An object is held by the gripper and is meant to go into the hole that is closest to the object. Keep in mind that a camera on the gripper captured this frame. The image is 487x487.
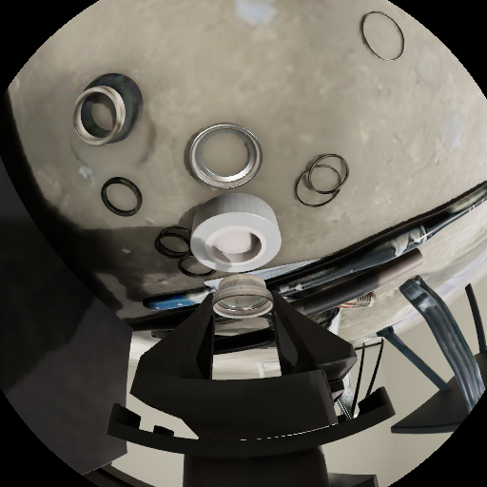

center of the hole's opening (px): (236, 248)
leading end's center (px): (241, 286)
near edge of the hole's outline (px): (234, 229)
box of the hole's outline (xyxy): [210, 229, 261, 262]
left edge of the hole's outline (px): (210, 249)
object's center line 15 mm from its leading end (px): (242, 305)
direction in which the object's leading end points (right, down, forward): [-0.05, -0.75, 0.66]
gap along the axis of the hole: 31.5 mm
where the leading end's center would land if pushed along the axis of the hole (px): (239, 251)
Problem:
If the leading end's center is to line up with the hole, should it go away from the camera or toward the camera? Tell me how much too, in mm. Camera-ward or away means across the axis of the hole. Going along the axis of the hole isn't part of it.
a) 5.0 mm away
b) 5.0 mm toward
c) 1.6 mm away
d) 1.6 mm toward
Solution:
b
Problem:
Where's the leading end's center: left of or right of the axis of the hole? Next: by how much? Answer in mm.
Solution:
right, 2.7 mm
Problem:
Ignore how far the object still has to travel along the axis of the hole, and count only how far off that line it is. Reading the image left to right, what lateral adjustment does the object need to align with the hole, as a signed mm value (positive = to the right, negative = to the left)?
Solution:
-2.7 mm
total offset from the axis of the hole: 5.7 mm
